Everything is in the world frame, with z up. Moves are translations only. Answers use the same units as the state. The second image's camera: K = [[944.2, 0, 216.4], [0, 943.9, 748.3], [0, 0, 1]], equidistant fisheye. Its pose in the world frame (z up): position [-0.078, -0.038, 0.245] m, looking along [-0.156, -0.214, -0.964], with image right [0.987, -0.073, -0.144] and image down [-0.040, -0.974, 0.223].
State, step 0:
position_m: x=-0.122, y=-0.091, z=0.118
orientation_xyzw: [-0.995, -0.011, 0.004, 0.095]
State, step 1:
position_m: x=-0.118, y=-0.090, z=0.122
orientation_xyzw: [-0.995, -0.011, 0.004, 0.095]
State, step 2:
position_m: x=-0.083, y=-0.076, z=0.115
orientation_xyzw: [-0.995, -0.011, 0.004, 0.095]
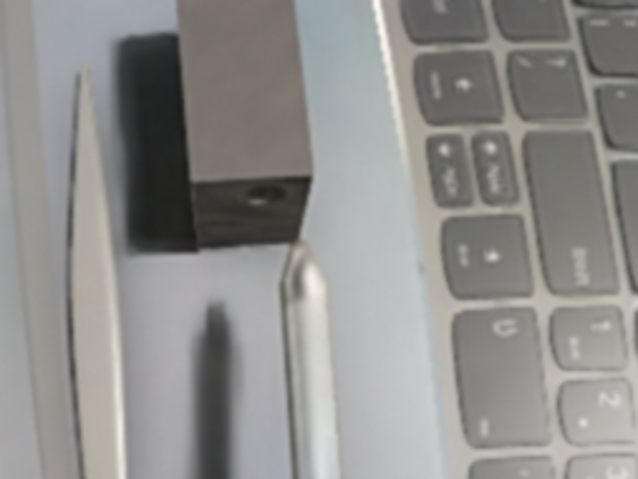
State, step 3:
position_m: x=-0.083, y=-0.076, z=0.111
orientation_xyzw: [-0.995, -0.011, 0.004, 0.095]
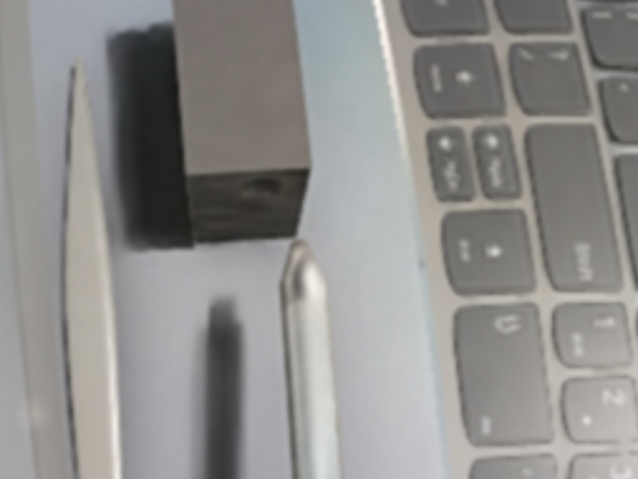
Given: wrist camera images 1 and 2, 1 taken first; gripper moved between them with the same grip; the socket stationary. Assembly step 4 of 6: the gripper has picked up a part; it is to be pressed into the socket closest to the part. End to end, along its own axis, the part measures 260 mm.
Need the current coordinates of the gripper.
x=-0.083, y=-0.076, z=0.111
